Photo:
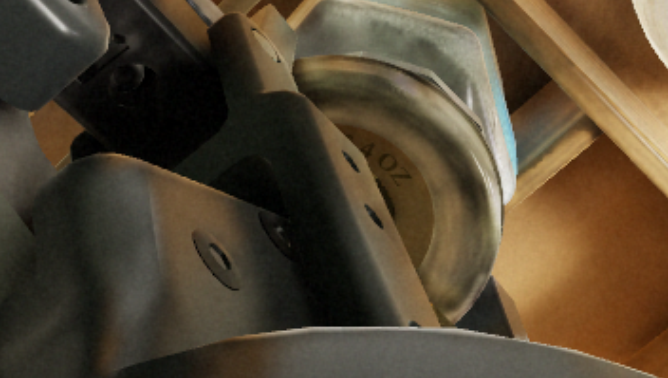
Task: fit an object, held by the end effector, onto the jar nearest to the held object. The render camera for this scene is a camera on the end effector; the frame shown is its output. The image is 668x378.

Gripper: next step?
Tilt the object's back end 3 deg nearer to the camera, pivoting on its leading end. Move the object 2 mm to the right. Then push it straight on.
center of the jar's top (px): (360, 188)
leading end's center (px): (341, 206)
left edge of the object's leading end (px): (187, 166)
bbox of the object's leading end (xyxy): [185, 53, 503, 345]
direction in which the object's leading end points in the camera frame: [0.13, -0.33, 0.94]
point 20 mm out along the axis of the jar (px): (348, 238)
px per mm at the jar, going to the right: 6.1
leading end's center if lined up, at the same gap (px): (355, 209)
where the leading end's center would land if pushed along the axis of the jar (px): (347, 186)
